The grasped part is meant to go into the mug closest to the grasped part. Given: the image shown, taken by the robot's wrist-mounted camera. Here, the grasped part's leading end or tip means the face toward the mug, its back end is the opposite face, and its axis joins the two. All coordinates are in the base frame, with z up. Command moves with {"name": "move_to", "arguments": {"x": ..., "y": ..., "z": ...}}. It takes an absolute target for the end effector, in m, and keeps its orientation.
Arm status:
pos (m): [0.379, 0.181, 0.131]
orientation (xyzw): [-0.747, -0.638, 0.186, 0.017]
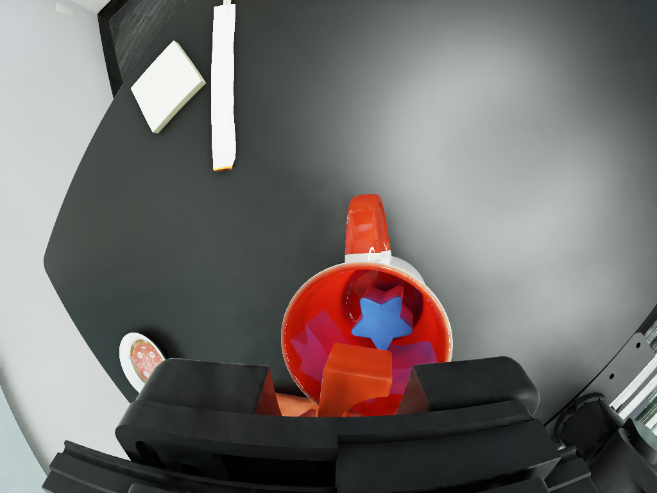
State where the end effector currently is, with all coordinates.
[0.379, 0.181, 0.131]

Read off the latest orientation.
[-0.747, -0.638, 0.186, 0.017]
